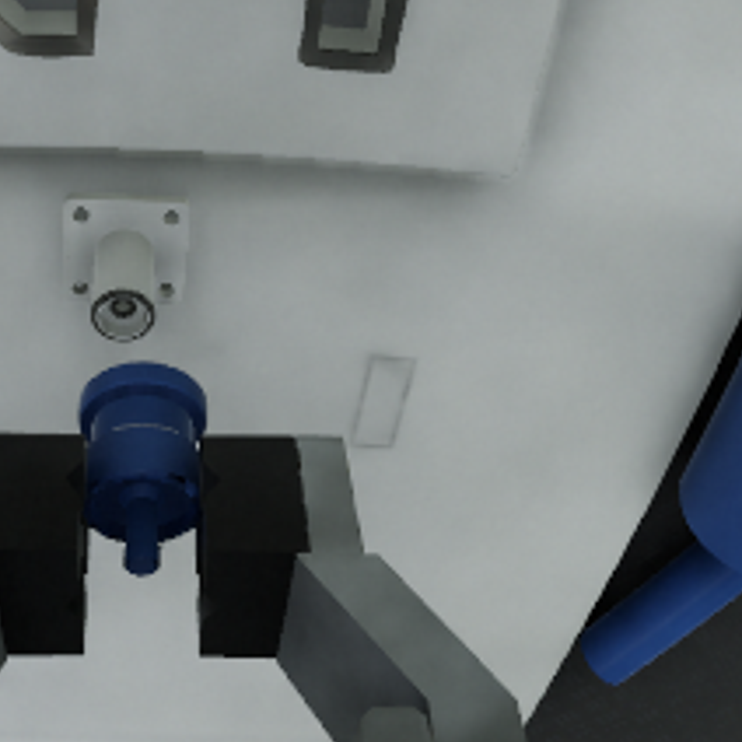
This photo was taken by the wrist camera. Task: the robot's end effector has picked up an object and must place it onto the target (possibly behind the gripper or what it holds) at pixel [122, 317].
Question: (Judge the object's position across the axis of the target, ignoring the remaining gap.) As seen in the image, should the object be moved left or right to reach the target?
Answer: Left

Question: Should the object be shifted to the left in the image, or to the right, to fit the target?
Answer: It should be shifted to the left.

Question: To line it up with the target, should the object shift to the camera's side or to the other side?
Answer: the other side

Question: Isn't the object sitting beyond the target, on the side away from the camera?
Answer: No

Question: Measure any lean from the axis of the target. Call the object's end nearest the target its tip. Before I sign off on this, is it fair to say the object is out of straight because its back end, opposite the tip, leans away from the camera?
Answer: Yes
